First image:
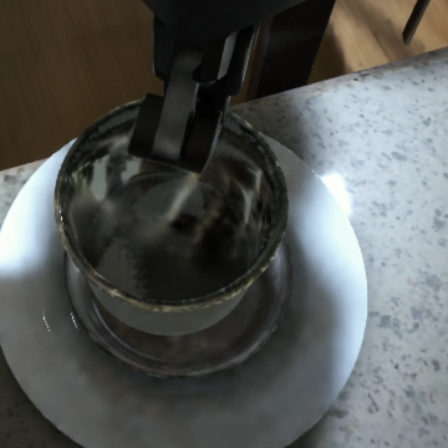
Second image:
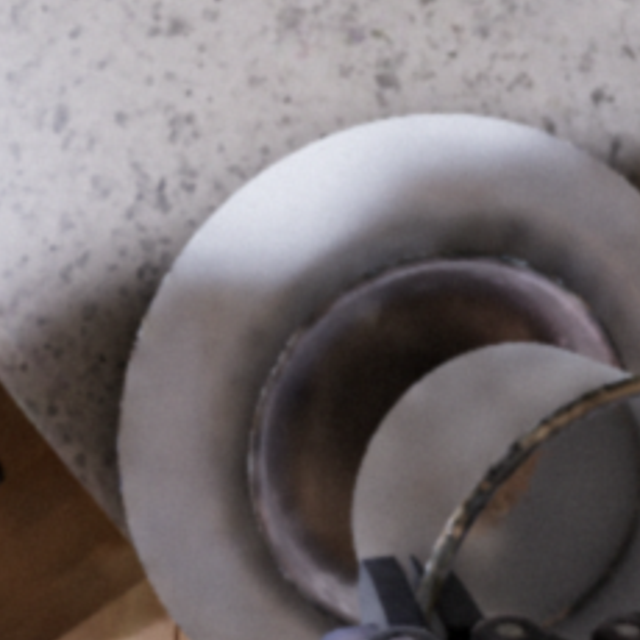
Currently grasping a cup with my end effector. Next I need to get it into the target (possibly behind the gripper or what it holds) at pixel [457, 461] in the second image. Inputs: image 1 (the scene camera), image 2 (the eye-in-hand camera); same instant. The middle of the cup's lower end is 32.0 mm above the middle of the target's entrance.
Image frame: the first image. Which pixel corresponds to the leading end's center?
(167, 250)

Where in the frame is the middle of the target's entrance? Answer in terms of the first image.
(175, 261)

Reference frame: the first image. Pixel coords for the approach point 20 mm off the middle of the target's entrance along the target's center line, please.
(176, 251)

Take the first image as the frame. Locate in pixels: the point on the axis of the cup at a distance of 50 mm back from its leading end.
(167, 218)

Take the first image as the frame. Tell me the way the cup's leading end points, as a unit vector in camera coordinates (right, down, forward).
[0.12, 0.41, 0.91]

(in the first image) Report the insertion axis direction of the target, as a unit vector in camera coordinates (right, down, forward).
[0.11, 0.42, 0.90]

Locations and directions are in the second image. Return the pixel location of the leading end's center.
(507, 502)

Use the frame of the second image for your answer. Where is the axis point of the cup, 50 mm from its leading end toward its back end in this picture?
(585, 568)

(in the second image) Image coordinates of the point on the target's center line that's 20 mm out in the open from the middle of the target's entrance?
(477, 478)

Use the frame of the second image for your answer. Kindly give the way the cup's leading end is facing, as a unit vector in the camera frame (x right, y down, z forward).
[-0.07, -0.18, 0.98]

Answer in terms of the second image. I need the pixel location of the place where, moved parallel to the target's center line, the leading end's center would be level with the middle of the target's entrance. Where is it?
(472, 471)

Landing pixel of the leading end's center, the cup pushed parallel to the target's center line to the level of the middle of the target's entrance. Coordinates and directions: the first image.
(166, 267)

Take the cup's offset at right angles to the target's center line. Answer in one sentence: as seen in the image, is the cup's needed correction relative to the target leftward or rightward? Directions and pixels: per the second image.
Its needed correction is leftward.

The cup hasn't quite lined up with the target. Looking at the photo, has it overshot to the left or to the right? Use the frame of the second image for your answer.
It has overshot to the right.

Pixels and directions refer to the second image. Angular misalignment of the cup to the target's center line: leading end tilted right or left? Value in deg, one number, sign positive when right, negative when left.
-1

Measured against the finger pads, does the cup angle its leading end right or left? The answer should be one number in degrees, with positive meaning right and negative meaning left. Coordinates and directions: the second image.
-2

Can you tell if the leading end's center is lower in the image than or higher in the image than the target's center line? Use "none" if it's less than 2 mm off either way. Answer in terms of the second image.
Lower

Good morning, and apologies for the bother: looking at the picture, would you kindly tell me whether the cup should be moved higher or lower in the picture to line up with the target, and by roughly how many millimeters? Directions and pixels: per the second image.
Higher, by 4 mm

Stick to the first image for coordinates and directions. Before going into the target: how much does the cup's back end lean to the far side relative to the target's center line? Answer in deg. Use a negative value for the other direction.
-1
